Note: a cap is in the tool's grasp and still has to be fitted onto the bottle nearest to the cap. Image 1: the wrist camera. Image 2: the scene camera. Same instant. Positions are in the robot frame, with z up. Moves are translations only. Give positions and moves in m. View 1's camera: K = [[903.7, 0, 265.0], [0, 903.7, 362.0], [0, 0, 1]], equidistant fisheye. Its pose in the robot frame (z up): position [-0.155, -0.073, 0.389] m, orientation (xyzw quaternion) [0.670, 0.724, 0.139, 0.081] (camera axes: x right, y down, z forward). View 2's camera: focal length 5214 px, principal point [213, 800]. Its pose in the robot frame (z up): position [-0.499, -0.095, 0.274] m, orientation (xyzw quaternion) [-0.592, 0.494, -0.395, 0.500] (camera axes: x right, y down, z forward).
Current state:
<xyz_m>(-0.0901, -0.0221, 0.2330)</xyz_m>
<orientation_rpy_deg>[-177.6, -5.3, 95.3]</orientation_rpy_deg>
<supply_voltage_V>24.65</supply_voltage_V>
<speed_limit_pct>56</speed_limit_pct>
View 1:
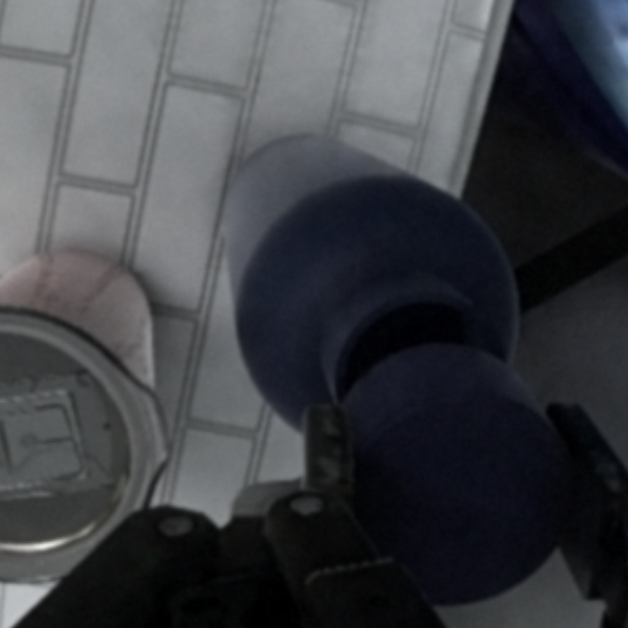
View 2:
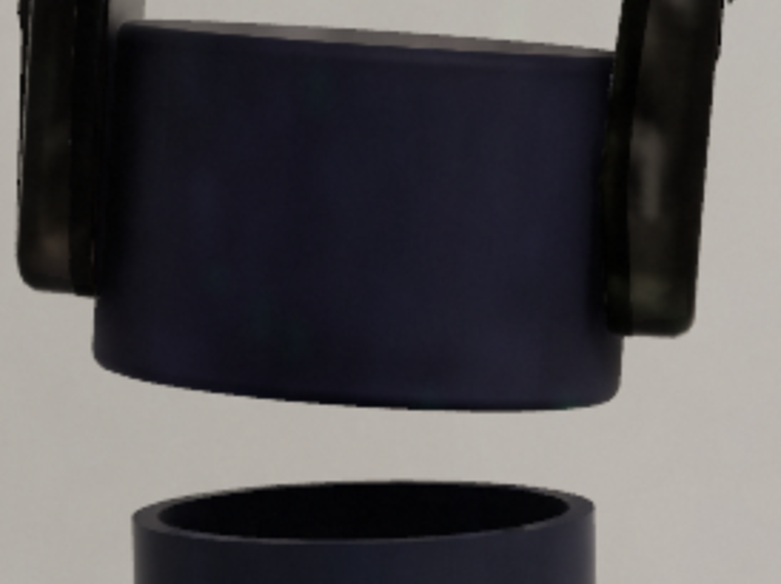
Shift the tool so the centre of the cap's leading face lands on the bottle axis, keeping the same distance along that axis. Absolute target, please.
(-0.1002, -0.0243, 0.2330)
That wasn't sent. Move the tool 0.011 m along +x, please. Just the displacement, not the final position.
(0.0110, 0.0000, 0.0000)
